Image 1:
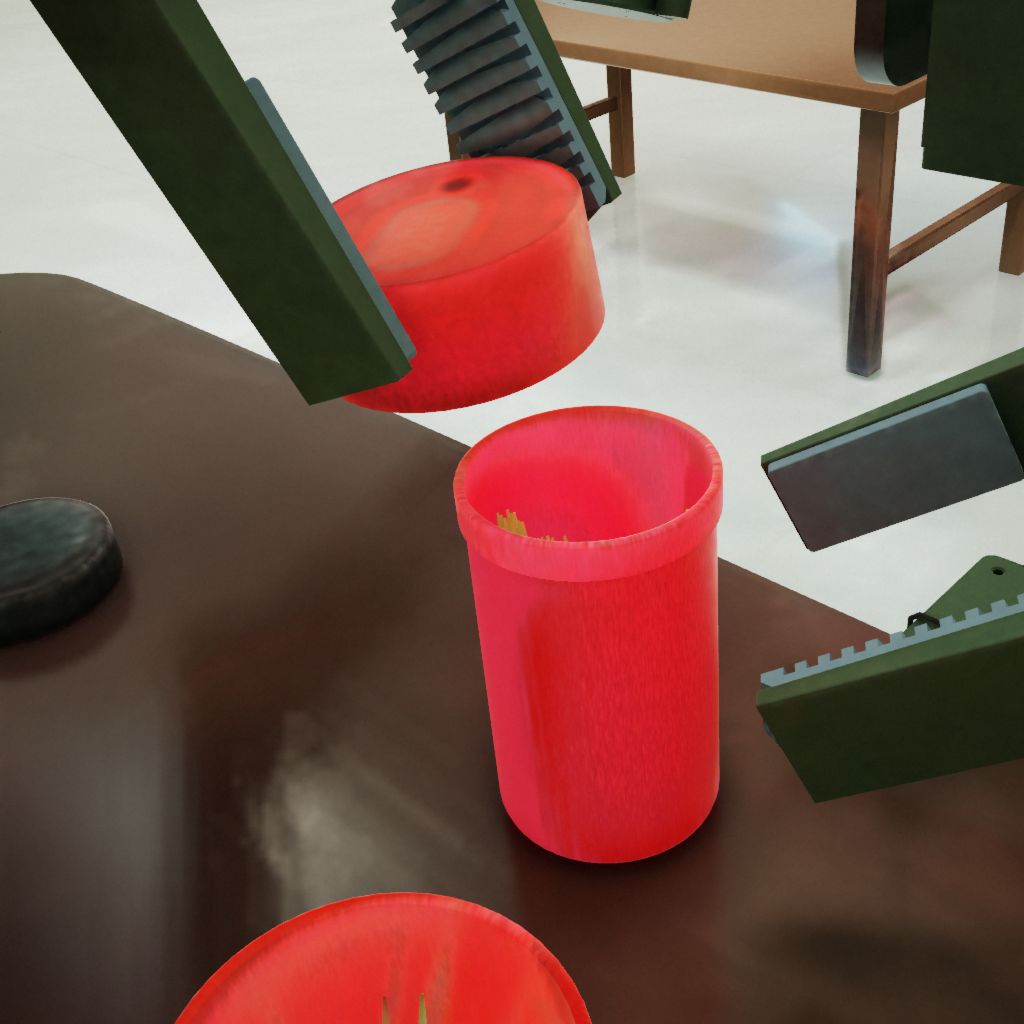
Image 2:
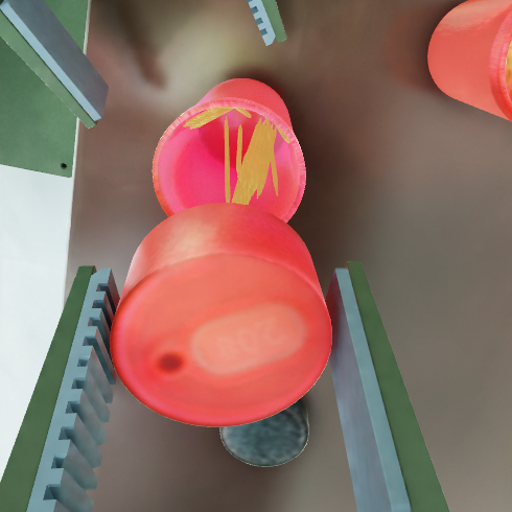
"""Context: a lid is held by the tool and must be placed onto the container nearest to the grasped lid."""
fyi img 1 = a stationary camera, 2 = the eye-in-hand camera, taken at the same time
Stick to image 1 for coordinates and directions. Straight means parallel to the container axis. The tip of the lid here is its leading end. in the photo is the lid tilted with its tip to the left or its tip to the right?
right
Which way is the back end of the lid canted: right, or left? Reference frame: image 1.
It's canted left.
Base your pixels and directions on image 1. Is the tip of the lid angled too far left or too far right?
Too far right
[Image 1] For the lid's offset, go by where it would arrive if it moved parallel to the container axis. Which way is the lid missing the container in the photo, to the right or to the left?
It's missing it to the left.
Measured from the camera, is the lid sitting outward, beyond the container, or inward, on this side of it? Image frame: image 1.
Outward
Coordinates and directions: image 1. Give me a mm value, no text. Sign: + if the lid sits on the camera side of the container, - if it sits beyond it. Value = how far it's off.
-14.1
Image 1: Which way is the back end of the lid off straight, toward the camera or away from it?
Toward the camera, by 2°.
